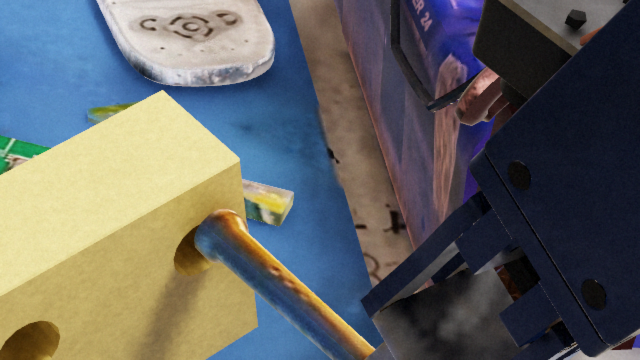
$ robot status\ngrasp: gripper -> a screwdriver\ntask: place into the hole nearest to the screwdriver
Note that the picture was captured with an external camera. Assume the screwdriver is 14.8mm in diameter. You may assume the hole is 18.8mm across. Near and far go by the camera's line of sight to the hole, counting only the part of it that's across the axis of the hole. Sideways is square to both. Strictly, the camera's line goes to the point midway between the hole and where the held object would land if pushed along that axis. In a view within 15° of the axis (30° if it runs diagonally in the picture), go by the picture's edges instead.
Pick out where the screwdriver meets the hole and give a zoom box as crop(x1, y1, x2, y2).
crop(100, 90, 360, 350)
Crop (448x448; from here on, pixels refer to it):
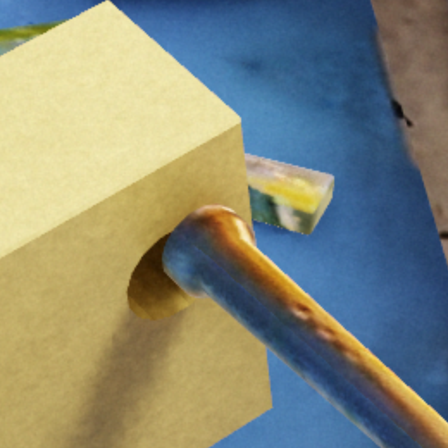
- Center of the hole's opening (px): (175, 272)
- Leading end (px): (195, 238)
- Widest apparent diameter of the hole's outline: 117 px
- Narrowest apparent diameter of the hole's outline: 69 px
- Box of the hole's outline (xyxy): [126, 224, 222, 319]
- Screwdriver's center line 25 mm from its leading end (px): (288, 322)
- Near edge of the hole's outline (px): (149, 247)
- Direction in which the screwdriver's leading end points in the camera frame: [-0.63, -0.50, 0.59]
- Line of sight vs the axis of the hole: 53°
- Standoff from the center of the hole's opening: 1 mm
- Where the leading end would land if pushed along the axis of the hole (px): (192, 236)
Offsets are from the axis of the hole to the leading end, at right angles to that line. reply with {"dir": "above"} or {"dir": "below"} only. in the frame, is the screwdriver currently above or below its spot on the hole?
{"dir": "above"}
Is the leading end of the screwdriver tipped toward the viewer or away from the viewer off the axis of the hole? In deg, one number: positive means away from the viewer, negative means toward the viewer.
+2
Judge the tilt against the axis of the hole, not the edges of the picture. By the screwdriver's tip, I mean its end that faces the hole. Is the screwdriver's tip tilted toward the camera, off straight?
No.
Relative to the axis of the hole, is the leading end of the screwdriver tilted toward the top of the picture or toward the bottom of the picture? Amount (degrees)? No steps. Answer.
1° down
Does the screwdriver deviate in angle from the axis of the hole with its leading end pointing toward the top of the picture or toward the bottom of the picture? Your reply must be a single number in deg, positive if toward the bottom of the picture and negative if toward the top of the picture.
+1
